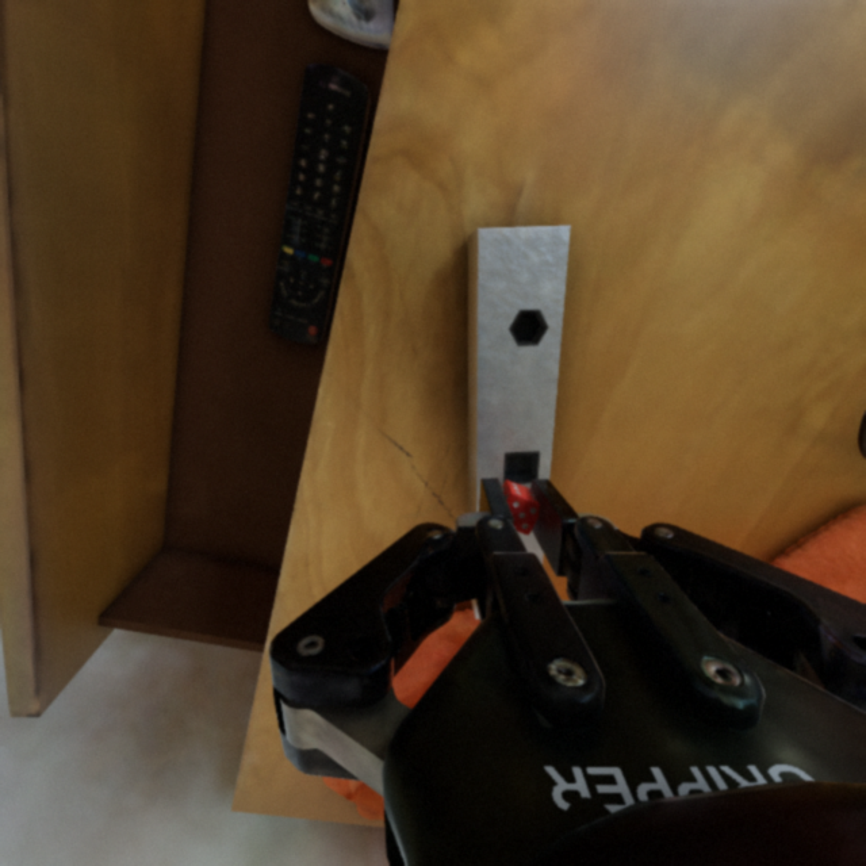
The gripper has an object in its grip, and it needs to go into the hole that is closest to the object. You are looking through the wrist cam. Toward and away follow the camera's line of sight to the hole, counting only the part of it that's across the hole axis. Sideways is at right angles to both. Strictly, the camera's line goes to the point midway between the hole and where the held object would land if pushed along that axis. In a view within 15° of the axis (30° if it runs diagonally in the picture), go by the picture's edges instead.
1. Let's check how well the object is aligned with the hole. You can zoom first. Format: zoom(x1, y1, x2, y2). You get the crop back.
zoom(440, 420, 580, 560)
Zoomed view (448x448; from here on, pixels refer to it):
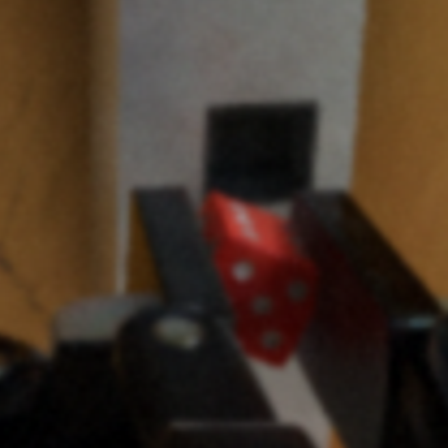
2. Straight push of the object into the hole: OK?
Not yet. Tilt the object's back end 5 degrees away from the viewer, pivoting on its leading end. Turn it 25 degrees anticlockwise, as seen from its back end. Move the object 9.5 mm to the right. Then push it straight in.
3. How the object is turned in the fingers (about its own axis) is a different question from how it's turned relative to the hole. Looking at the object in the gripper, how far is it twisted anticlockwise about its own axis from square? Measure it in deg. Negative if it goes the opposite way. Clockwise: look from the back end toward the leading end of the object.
-22
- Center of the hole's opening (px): (260, 155)
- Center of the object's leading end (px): (235, 253)
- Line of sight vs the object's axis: 29 degrees
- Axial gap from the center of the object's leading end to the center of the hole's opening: 20.2 mm
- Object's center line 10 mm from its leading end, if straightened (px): (254, 293)
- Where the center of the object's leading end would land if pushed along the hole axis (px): (201, 182)
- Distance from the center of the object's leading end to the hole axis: 9.5 mm
